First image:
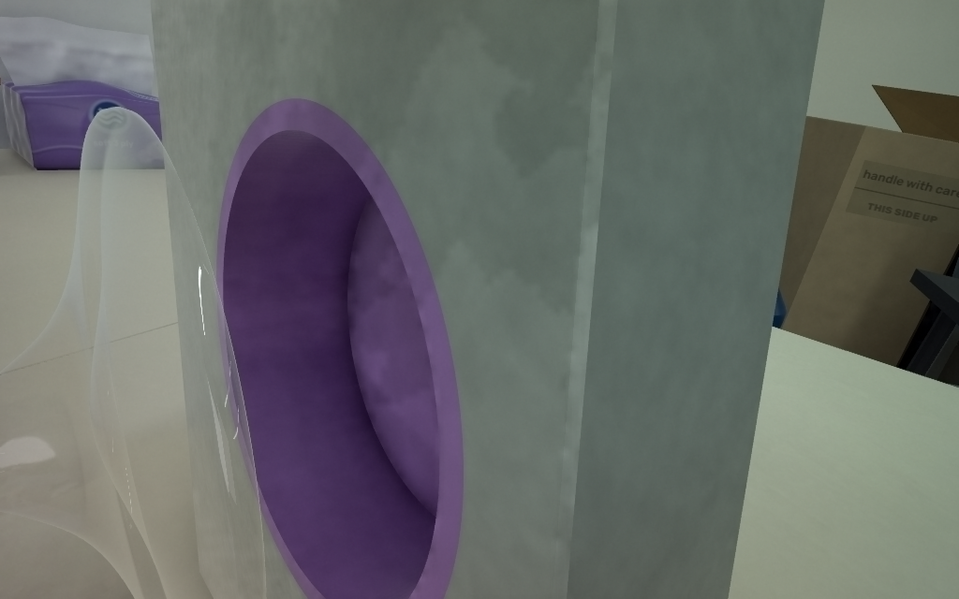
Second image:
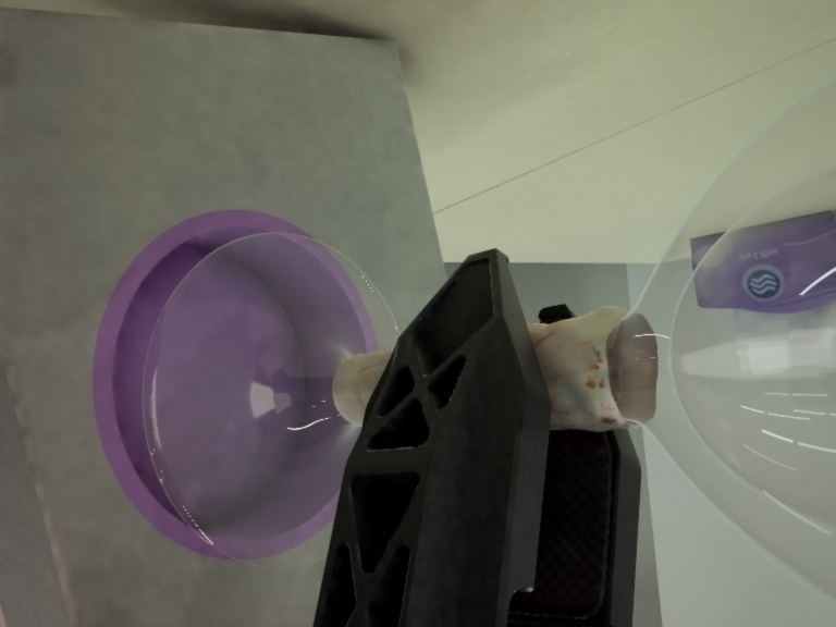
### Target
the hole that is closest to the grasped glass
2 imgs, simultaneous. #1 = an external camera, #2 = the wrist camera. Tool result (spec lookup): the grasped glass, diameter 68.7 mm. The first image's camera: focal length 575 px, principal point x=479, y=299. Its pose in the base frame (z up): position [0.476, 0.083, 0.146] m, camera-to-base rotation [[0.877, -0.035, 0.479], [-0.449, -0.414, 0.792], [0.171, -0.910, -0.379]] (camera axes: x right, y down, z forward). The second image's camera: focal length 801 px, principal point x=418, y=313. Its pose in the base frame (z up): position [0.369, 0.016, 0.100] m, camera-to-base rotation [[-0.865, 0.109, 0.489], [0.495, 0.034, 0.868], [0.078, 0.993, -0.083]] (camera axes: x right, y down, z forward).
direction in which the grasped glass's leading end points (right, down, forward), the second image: [-0.74, 0.12, 0.67]
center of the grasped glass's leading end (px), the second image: x=293, y=396
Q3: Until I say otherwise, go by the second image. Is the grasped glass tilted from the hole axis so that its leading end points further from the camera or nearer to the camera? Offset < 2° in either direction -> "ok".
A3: ok
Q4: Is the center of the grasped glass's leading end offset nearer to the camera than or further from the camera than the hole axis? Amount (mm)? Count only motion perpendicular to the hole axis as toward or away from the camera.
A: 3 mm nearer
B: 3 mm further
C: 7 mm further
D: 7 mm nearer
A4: D
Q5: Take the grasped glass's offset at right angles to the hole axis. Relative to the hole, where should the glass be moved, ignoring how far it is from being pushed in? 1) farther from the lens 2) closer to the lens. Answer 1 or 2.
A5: 1
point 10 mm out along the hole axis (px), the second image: x=287, y=377
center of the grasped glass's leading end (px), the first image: x=159, y=410
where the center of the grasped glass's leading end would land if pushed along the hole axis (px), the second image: x=234, y=400
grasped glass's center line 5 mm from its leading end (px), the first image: x=110, y=421
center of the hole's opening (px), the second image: x=260, y=380
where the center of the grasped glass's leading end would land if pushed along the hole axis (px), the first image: x=322, y=374
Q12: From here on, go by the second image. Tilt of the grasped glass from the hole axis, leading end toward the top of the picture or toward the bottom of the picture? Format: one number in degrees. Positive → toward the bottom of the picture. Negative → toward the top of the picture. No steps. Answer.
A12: 0
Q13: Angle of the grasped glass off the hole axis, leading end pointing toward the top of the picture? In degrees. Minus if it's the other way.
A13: 0
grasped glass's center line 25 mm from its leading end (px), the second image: x=377, y=389
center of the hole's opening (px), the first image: x=299, y=374
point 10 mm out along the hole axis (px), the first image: x=231, y=389
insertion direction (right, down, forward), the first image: [0.76, -0.12, 0.64]
